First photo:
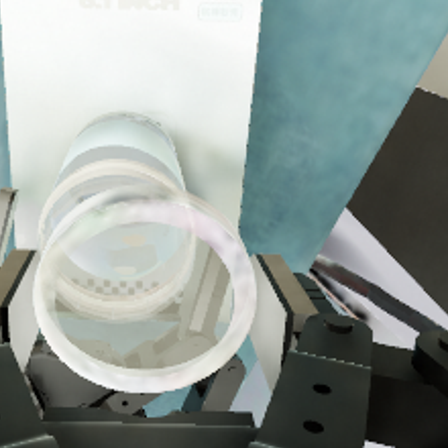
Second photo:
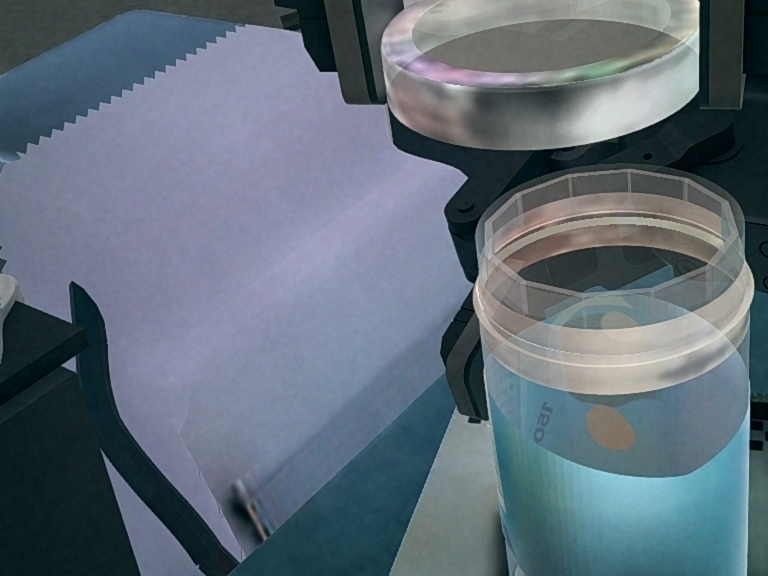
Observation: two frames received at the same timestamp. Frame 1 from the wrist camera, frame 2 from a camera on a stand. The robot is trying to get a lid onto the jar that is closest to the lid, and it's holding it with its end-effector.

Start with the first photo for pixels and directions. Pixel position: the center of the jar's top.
(115, 253)
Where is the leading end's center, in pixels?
(144, 283)
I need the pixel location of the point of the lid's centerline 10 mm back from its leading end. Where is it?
(144, 302)
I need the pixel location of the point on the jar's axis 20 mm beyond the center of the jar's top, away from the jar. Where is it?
(113, 283)
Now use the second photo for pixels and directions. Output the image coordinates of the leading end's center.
(543, 78)
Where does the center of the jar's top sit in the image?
(607, 229)
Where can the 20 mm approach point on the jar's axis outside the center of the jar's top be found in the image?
(602, 136)
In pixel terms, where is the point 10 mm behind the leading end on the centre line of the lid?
(539, 25)
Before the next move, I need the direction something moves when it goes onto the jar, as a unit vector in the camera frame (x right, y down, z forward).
[0.14, 0.84, 0.52]
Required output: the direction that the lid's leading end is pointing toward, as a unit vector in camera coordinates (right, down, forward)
[0.13, 0.84, 0.53]
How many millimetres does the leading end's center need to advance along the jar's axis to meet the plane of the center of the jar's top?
36 mm
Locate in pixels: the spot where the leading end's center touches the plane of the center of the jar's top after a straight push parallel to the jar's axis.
(556, 251)
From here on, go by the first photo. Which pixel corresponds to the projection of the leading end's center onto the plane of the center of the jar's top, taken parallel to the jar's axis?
(142, 229)
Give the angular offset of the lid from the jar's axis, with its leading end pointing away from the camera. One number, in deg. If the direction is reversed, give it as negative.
0
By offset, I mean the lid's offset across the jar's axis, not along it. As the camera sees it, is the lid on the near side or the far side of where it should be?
the near side
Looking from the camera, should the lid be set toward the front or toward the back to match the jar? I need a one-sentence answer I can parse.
It should be set toward the back.
